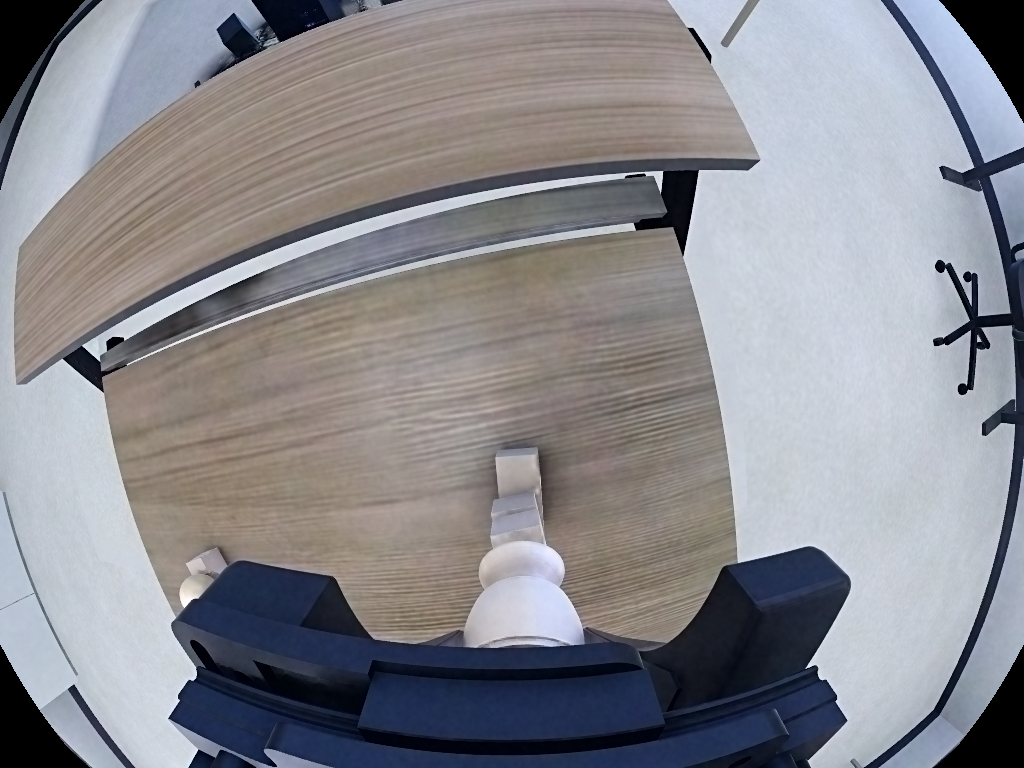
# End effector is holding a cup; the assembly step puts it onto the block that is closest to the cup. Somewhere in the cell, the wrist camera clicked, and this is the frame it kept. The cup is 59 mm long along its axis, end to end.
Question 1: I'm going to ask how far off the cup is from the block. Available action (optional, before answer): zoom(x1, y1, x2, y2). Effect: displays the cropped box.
zoom(410, 470, 630, 690)
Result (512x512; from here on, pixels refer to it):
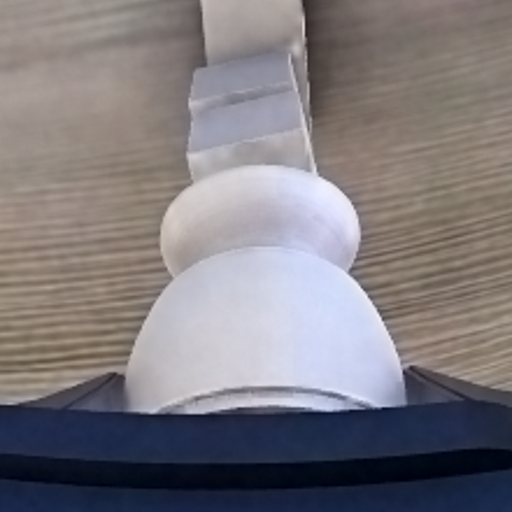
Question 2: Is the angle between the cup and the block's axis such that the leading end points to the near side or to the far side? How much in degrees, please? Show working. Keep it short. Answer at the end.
If it were straight, the cup would be seen about 29° from end-on
It's seen about 44° from end-on
Its back end leans 44 - 29 = 15° to the far side, so its leading end points to the near side
So: Near side, 15 degrees
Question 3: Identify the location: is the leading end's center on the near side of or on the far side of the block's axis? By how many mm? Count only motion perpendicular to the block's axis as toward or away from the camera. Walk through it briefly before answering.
Leading end at [260, 236], block at [257, 196]
Gap along the axis ≈ 34.3 mm
Pushed straight on, it lands at [256, 169]
Its miss has a component of 26.8 px to the near side
Scale that way ≈ 3.63 px/mm
Offset = 26.8 / 3.63 = 7.4 mm
So: Near side, 7.4 mm
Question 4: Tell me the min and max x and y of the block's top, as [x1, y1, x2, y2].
[183, 129, 329, 258]
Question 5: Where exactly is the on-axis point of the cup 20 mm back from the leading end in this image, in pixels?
[261, 306]
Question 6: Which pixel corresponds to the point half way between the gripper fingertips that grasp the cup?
[256, 392]
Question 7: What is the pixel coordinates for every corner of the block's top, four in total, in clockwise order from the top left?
[183, 156], [302, 129], [329, 232], [214, 258]
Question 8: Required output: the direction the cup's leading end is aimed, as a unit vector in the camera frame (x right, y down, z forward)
[0.00, -0.29, 0.96]
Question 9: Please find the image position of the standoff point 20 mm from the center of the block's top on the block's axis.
[259, 234]
